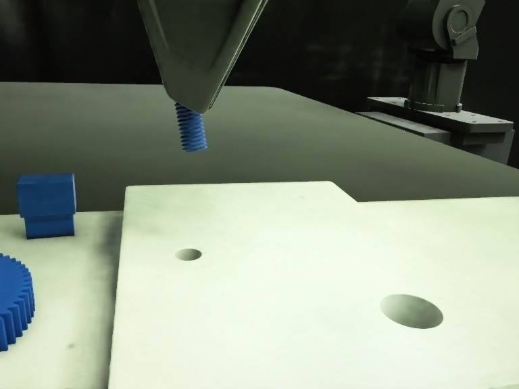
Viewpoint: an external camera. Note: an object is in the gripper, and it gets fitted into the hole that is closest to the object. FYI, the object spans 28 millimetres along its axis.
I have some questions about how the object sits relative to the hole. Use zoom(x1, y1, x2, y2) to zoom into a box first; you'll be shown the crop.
zoom(90, 90, 300, 300)
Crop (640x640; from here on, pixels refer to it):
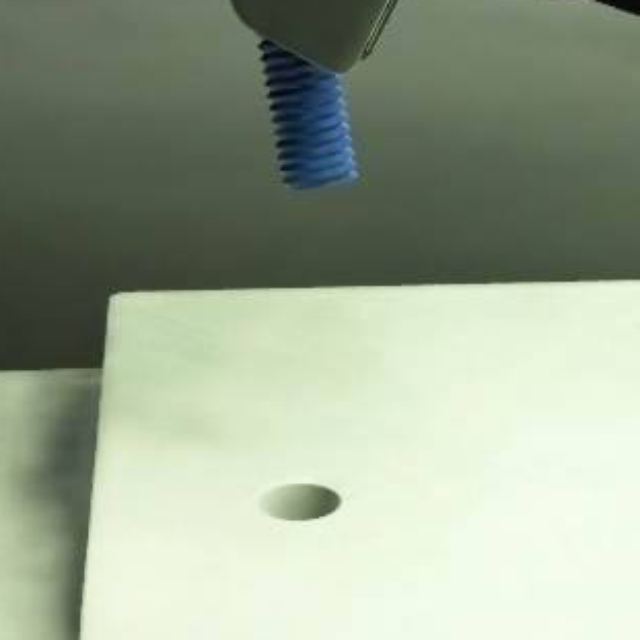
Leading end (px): (320, 181)
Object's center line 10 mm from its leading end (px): (304, 86)
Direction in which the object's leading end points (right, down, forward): [0.13, 0.95, 0.29]
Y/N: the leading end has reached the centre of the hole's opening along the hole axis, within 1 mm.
No
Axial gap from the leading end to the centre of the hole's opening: 35.7 mm
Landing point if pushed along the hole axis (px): (317, 487)
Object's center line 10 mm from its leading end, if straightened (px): (321, 86)
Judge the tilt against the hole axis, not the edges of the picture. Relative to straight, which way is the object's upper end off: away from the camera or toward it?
Its upper end is off away from the camera.
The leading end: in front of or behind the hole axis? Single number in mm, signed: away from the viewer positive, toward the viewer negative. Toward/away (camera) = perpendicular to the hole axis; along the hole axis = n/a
3.3
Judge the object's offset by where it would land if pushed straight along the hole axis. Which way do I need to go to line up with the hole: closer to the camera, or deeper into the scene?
Closer to the camera.
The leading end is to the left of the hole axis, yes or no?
No
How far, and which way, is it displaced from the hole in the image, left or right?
2.0 mm right
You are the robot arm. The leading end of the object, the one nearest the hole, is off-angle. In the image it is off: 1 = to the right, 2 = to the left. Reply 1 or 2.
1
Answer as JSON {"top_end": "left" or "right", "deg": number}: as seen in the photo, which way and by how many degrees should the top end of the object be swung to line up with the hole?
{"top_end": "right", "deg": 10}
